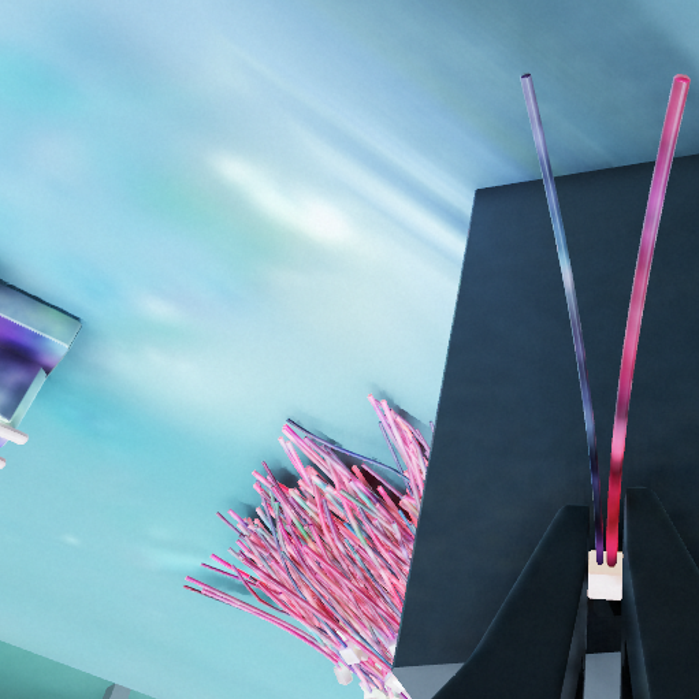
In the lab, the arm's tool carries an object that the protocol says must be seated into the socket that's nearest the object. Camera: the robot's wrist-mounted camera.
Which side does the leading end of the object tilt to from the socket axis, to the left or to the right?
Left
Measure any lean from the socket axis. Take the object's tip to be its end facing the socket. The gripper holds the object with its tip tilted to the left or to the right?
The tip is tilted to the left.
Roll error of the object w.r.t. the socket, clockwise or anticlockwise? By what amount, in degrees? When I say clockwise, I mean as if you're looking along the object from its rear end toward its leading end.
Clockwise, 2.5 deg
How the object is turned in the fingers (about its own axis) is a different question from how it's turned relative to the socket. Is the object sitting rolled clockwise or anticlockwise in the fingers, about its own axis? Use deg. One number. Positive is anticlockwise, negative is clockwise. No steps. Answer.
-1.5
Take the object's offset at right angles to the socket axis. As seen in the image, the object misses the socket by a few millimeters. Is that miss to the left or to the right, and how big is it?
To the left, 2.5 mm
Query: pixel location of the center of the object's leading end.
(605, 588)
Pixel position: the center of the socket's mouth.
(627, 585)
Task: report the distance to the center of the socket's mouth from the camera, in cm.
12.6 cm
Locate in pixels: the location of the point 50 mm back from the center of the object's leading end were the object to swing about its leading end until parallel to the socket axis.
(490, 305)
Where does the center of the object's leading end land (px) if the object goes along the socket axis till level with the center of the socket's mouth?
(607, 592)
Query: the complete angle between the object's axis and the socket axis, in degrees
12.2 deg
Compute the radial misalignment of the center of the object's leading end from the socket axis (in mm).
2.5 mm
